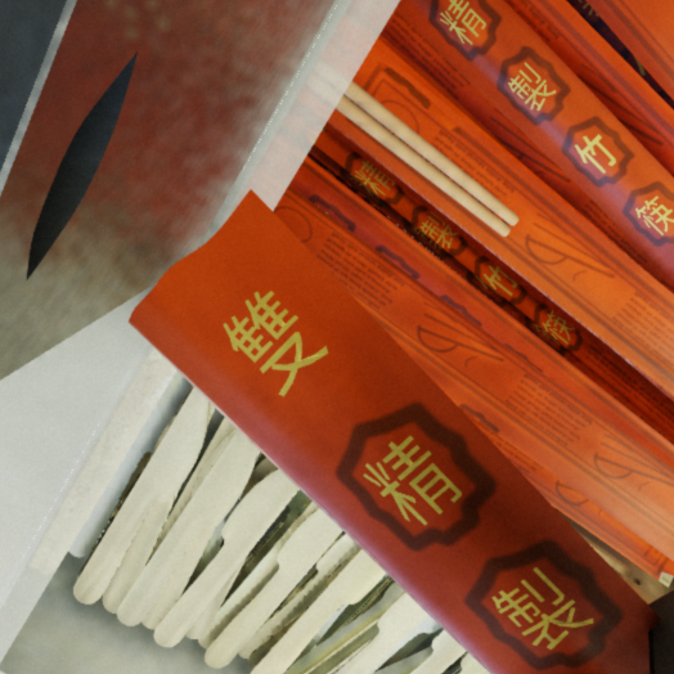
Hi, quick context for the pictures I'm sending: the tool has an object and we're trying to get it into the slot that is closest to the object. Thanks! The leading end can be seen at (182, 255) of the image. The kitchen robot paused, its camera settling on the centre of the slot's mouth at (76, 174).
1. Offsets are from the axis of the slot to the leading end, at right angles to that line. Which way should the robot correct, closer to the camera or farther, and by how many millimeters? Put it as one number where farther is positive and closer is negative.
-15.7 mm
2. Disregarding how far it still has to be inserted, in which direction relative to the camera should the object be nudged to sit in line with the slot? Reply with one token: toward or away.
toward
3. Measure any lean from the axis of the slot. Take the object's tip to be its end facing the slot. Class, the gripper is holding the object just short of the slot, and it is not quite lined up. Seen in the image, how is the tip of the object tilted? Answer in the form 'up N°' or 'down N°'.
up 11.1°
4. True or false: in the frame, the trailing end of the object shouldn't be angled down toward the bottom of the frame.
True
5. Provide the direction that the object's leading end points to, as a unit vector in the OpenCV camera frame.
[-0.68, -0.72, -0.17]
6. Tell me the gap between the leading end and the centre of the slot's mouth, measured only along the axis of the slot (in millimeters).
10.1
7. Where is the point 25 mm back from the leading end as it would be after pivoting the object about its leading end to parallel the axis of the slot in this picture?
(341, 366)
